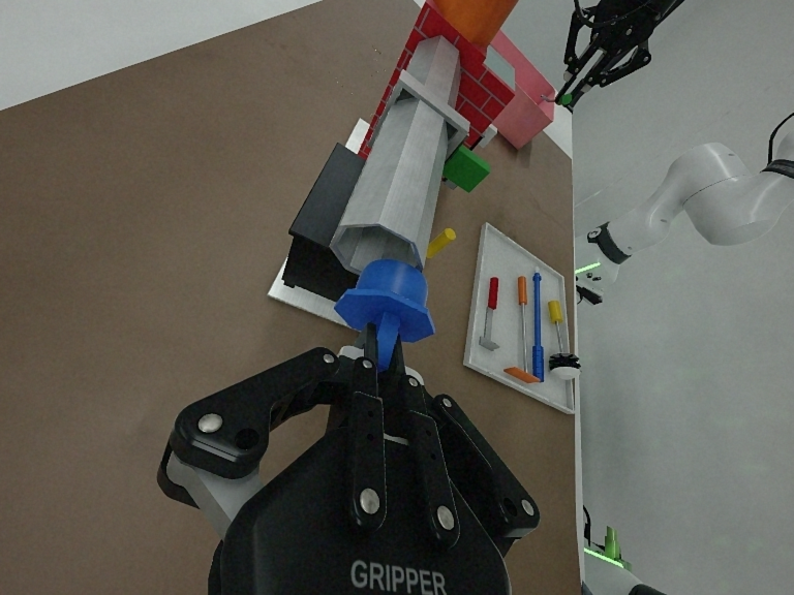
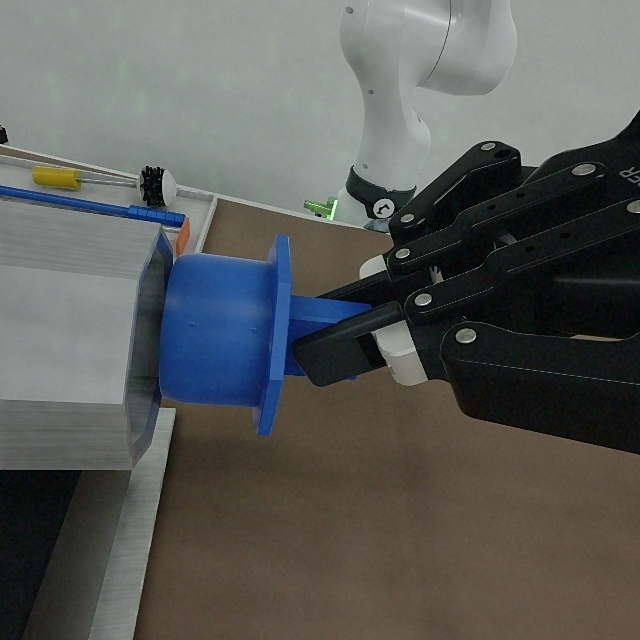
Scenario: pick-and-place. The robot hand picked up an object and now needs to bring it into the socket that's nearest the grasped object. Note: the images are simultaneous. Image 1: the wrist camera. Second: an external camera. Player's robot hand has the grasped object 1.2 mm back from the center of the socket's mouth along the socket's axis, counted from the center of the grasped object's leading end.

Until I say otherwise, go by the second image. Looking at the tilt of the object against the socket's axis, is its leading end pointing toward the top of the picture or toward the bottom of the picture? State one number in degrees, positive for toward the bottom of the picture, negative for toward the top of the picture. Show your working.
Leading end at (173, 325)
30 mm back along its center line: (266, 334)
If it were straight, that would be at (266, 333)
The difference has a component of 0.6 px toward the bottom of the picture
At about 2.94 px/mm, that's 0.6 / 2.94 = 0.2 mm
Its back end leans asin(0.2 / 30) = 0° that way
Answer: 0

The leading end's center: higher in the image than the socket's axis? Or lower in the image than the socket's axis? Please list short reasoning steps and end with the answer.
Leading end at (173, 325), socket at (155, 343)
Gap along the axis ≈ 1.2 mm
Pushed straight in, it lands at (169, 325)
Its miss has a component of 19.3 px toward the top of the picture
Scale that way ≈ 3.42 px/mm
Offset = 19.3 / 3.42 = 5.6 mm
Answer: Higher

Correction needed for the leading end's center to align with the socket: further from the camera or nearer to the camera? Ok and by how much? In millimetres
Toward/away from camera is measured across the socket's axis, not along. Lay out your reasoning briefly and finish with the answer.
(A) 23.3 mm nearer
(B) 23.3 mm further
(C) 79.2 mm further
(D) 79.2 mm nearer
The second image: leading end at (173, 325), socket at (155, 343)
The first image: leading end at (395, 280), socket at (376, 257)
Let g be the gap along the axis, d the offset away from the second image's camera, and s the offset downward in the second image
s ≈ -5.6 mm
In the second image it looks 4.7 mm out along the axis: 0.99 g + 0.15 d = 4.7
In the first image it looks 17.3 mm across the axis (right is positive): 0.54 d - 0.84 s = 17.3
Solving: g = 1.2 mm, d = 23.3 mm
Answer: A

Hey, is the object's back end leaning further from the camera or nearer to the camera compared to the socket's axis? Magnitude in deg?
1° nearer
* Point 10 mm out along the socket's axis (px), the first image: (372, 270)
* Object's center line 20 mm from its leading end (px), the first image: (388, 304)
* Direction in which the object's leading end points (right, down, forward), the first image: [0.22, -0.84, 0.50]
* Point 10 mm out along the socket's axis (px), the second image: (195, 346)
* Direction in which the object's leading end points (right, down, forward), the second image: [-0.97, -0.10, -0.21]
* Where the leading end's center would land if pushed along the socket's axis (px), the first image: (395, 278)

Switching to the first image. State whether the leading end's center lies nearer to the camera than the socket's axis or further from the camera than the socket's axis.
Further

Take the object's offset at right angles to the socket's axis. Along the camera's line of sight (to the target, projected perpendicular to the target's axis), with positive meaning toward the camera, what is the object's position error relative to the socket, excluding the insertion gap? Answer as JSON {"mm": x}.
{"mm": -17.6}
